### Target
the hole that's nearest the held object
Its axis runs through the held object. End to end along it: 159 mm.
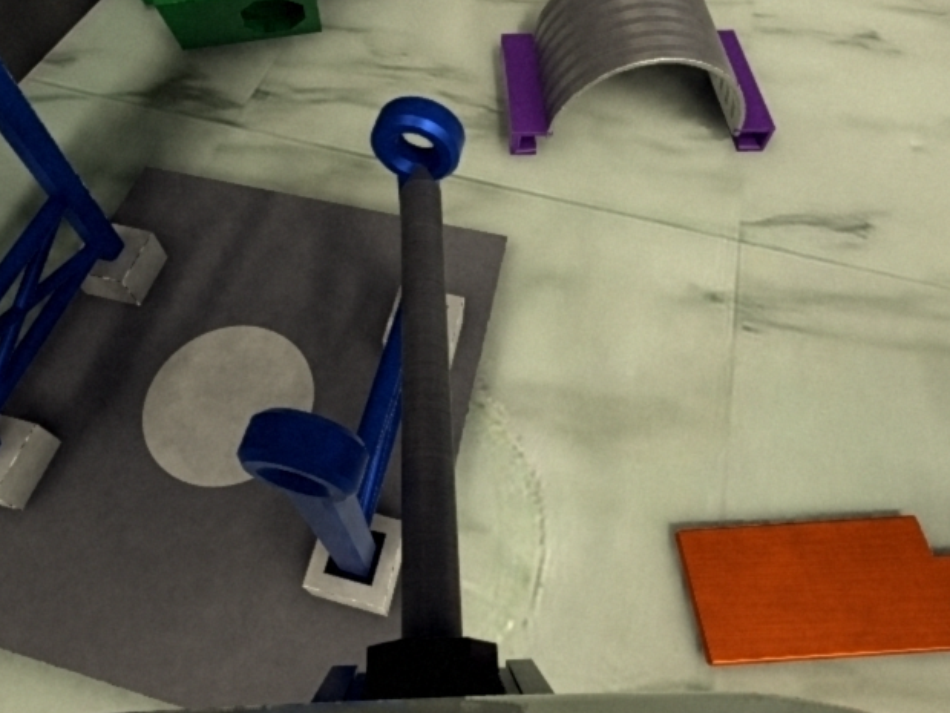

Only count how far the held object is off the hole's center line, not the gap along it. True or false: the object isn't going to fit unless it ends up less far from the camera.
True

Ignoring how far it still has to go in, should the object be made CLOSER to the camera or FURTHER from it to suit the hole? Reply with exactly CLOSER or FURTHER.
CLOSER

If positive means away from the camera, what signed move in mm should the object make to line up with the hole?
-3.4 mm

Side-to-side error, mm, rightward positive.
3.7 mm

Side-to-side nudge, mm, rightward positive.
-3.7 mm

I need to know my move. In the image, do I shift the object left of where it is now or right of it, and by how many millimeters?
Left of it, 3.7 mm

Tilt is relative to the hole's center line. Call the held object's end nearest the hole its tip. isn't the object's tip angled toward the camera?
no

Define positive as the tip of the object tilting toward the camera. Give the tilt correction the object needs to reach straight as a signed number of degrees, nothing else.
6

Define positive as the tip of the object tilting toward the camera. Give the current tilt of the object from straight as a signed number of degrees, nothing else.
-6

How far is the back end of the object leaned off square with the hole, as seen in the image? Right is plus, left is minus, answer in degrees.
15°
